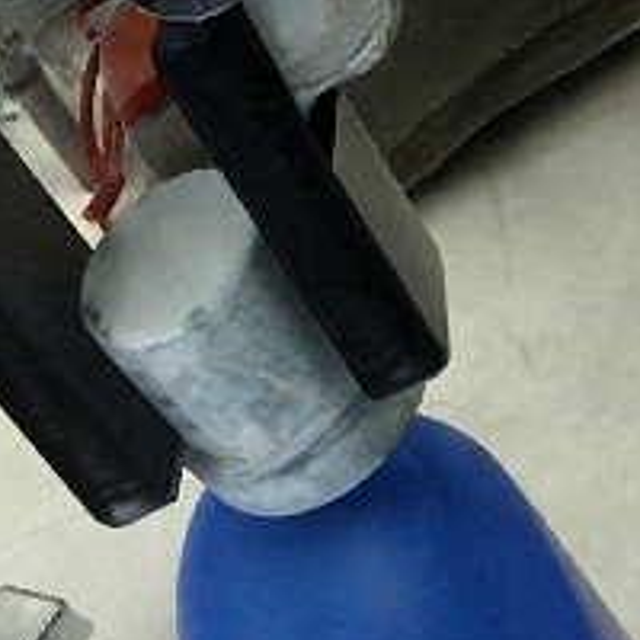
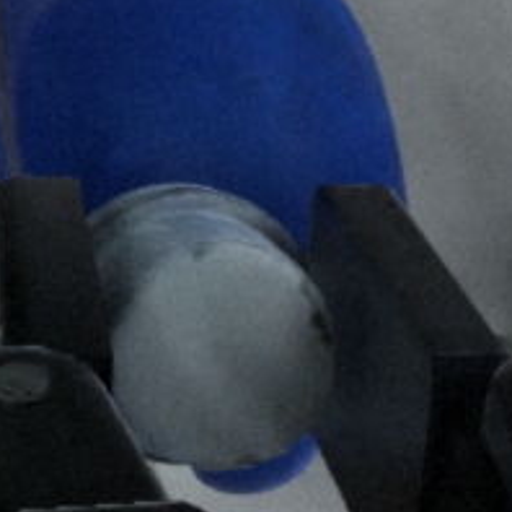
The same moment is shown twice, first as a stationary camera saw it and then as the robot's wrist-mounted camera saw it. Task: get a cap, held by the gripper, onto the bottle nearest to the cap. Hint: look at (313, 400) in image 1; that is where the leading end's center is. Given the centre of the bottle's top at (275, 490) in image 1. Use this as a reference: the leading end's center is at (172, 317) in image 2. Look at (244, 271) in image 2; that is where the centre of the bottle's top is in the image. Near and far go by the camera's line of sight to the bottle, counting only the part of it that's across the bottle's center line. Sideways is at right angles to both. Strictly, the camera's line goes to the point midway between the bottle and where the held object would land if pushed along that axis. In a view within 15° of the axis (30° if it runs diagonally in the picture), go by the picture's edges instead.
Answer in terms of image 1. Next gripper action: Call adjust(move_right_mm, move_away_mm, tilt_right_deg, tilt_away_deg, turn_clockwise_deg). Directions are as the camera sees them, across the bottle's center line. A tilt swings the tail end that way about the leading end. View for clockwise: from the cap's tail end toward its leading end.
adjust(-8.1, -0.2, 7, 5, 0)
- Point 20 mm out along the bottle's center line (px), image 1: (168, 355)
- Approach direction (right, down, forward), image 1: [0.43, 0.65, 0.63]
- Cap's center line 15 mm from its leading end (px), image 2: (202, 340)
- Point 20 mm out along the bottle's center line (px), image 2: (275, 324)
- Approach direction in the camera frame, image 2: [0.03, -0.19, 0.98]
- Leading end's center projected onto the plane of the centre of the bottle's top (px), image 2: (166, 302)
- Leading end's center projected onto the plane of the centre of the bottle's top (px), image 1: (341, 438)
